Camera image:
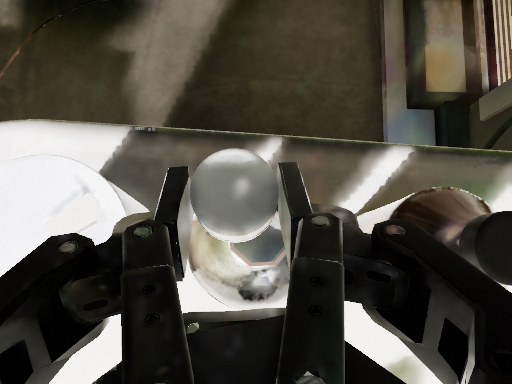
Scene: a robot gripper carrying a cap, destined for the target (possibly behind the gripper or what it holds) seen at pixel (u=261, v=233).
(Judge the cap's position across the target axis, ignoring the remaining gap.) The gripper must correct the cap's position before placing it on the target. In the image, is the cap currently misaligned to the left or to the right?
To the left
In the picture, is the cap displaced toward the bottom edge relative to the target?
No
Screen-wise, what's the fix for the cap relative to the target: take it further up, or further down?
Take it further down on the screen.
